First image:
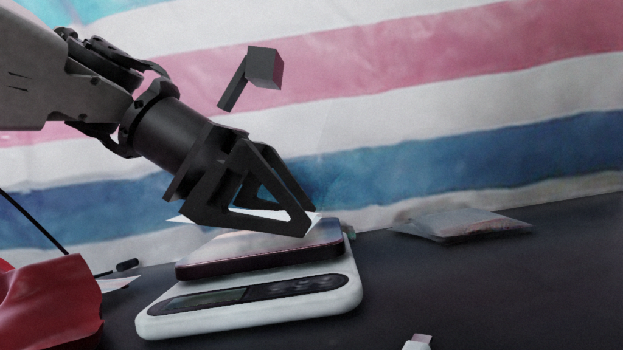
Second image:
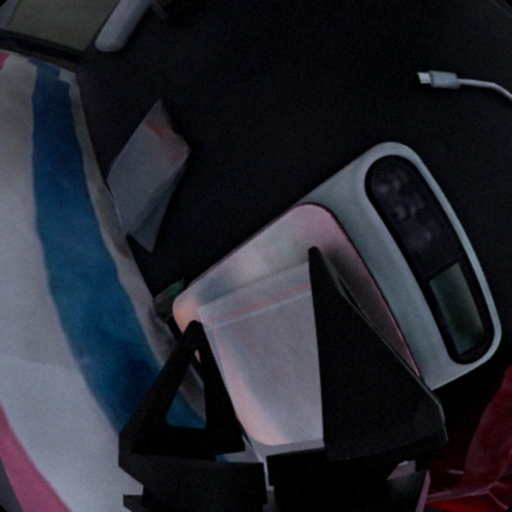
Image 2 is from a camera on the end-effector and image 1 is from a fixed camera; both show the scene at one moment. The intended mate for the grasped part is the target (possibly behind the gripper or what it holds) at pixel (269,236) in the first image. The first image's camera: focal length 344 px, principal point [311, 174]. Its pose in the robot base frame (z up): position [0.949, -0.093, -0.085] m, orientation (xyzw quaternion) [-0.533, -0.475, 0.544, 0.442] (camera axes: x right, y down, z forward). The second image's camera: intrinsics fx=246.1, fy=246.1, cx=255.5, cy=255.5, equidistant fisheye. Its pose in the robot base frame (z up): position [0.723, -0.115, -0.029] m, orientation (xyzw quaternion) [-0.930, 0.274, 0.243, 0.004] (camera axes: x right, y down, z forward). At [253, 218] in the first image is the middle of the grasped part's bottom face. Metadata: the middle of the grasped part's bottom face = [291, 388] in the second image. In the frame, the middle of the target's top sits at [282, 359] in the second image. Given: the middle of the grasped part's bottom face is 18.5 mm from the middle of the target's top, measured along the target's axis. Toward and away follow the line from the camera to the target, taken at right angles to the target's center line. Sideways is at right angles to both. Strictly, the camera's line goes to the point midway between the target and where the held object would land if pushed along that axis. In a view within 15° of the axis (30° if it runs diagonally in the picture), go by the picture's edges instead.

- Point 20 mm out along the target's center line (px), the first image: [265, 214]
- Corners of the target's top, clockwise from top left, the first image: [166, 268], [220, 233], [338, 215], [344, 241]
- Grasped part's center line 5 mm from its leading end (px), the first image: [253, 213]
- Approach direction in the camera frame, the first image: [0.16, 0.99, 0.02]
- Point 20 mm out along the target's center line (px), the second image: [267, 378]
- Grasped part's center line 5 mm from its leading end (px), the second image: [286, 391]
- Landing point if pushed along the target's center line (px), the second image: [303, 368]
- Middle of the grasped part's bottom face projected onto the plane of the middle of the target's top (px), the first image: [256, 240]

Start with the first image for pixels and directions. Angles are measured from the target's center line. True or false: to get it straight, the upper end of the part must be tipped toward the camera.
False

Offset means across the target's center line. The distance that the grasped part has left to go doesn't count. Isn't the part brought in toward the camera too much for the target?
Yes

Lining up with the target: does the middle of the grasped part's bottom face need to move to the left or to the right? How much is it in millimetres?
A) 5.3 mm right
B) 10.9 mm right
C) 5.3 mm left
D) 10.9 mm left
B

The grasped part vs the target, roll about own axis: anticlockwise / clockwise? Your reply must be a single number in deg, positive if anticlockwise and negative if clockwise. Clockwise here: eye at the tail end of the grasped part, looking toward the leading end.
-1.3

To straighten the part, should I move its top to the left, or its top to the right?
Top to the left

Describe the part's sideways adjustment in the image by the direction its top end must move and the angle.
Left, 13.3°
